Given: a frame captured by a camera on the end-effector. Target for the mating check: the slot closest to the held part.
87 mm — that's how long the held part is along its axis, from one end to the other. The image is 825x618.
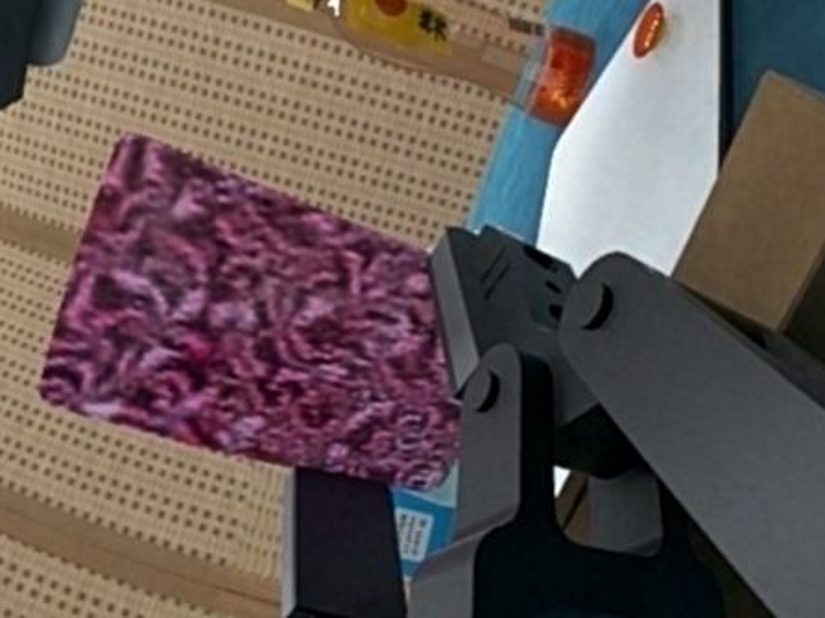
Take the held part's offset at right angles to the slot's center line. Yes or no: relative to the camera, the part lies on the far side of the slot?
Yes
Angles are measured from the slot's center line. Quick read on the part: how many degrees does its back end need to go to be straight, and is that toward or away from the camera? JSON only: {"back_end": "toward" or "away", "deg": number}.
{"back_end": "away", "deg": 23}
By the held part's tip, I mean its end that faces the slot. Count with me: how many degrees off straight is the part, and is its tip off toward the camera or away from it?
23 degrees, away from the camera.
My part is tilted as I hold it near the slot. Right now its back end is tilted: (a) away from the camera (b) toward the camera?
b
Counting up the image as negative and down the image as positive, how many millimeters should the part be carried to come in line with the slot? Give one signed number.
+2.0 mm
